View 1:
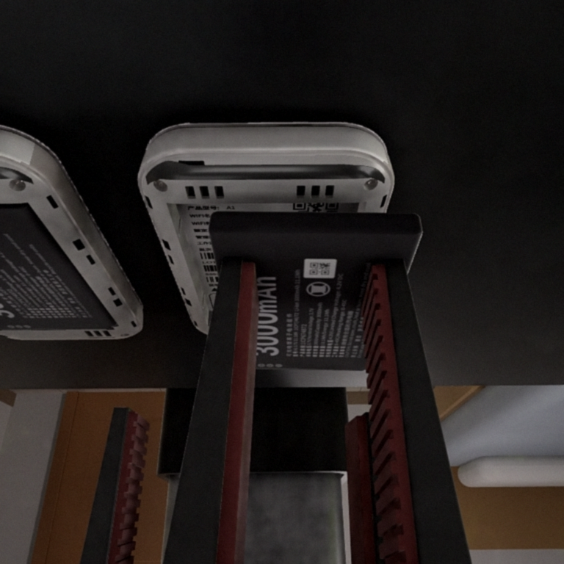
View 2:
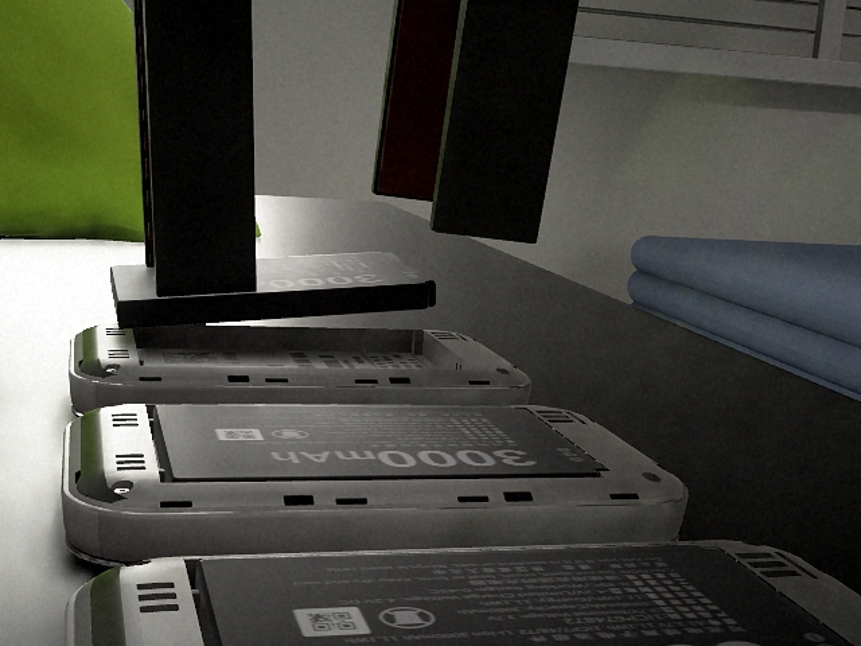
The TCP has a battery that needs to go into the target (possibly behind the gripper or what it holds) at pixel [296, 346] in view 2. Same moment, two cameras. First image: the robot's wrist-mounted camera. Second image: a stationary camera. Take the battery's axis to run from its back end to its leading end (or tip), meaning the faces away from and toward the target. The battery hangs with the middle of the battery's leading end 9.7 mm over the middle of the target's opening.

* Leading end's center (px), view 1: [308, 297]
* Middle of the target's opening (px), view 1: [269, 278]
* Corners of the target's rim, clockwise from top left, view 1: [164, 201], [368, 199], [336, 327], [207, 328]
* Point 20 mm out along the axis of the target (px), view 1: [269, 337]
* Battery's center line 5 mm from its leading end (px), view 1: [308, 312]
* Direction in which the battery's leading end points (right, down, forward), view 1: [0.02, -0.83, 0.56]
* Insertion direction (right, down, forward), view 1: [-0.01, -0.88, 0.48]
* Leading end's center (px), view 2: [268, 299]
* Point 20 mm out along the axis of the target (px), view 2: [300, 266]
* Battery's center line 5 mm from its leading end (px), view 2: [268, 280]
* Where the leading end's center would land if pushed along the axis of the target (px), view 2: [266, 336]
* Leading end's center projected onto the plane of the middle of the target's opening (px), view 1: [307, 269]
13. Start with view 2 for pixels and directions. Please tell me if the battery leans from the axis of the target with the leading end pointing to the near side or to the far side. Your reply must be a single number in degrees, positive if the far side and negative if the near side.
3
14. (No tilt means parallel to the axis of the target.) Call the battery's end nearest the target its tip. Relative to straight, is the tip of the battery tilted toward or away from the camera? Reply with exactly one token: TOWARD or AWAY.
AWAY
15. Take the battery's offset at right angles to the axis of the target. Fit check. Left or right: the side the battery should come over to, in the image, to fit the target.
Right
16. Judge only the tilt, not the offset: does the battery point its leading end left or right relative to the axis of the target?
Right
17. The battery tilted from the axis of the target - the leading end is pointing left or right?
Right
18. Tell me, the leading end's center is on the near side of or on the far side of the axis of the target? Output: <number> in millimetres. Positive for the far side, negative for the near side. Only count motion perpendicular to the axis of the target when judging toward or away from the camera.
10.6
